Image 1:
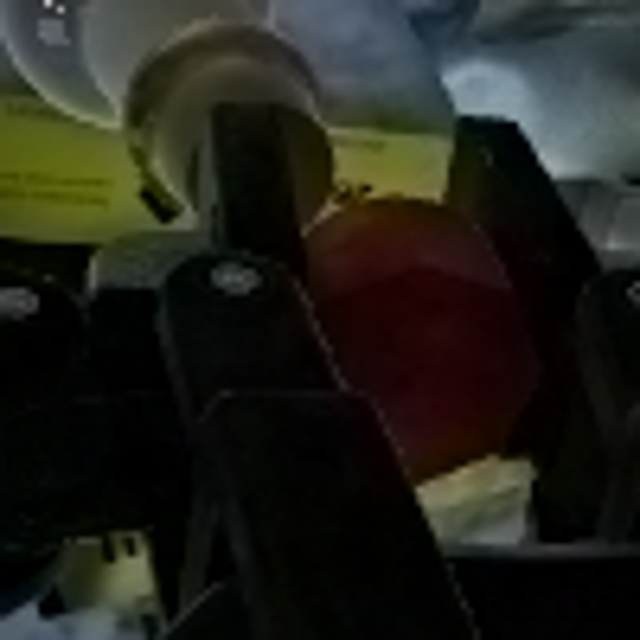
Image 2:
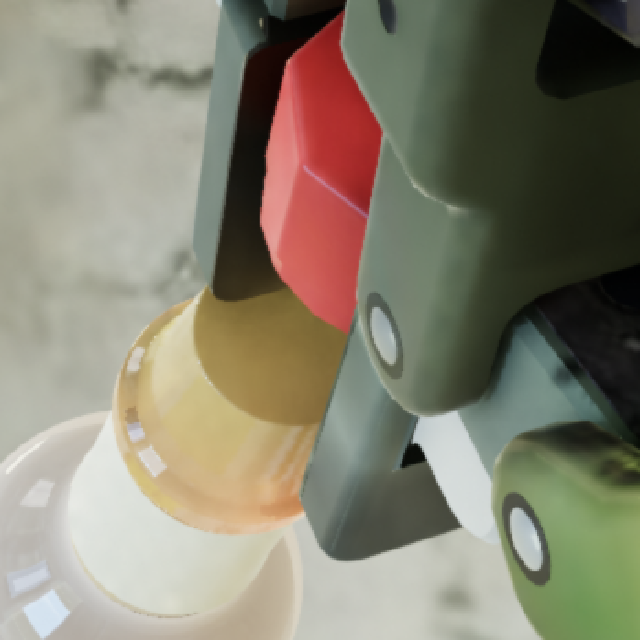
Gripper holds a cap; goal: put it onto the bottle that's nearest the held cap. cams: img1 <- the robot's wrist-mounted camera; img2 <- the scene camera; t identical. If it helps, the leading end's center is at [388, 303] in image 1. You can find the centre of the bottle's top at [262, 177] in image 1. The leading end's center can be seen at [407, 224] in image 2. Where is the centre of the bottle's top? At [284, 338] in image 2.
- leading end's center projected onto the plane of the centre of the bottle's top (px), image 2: [298, 380]
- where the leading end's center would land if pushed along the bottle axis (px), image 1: [299, 178]
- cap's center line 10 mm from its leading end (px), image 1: [406, 356]
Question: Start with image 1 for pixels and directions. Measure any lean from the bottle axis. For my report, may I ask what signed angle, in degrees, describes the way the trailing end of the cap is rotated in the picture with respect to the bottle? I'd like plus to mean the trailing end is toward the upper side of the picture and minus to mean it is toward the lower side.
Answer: -3°
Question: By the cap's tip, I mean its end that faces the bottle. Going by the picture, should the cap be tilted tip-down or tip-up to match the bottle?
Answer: tip-down
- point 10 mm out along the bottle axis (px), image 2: [311, 295]
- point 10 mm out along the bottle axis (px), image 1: [284, 210]
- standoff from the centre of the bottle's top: 33.5 mm
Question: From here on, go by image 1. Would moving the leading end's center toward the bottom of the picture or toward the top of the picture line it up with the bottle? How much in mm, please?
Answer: 0.4 mm up
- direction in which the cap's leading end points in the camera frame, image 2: [-0.18, 0.43, 0.88]
